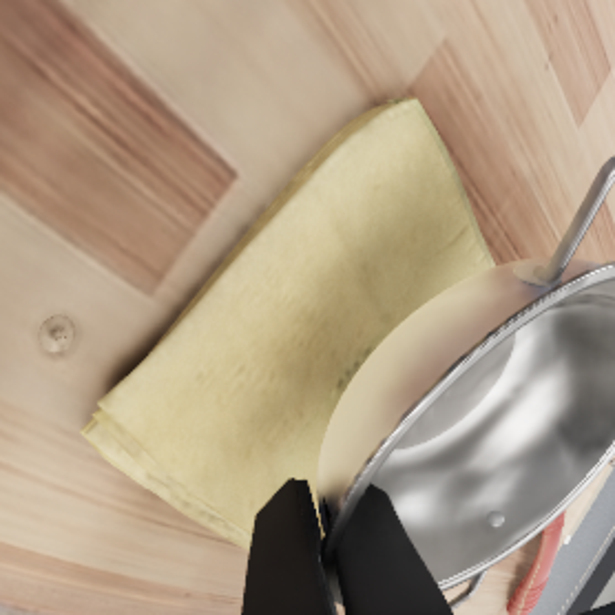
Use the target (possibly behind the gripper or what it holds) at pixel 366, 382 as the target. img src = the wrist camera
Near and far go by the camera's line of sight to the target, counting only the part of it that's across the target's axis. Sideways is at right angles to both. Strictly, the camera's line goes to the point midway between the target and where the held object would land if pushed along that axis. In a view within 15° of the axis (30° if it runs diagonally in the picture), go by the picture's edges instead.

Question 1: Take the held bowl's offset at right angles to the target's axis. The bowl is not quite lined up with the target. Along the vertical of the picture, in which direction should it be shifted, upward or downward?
Downward

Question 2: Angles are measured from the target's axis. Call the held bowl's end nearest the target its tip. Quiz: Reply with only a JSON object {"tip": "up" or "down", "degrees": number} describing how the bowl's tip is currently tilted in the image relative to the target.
{"tip": "up", "degrees": 15}

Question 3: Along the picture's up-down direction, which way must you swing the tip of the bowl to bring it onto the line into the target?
Downward
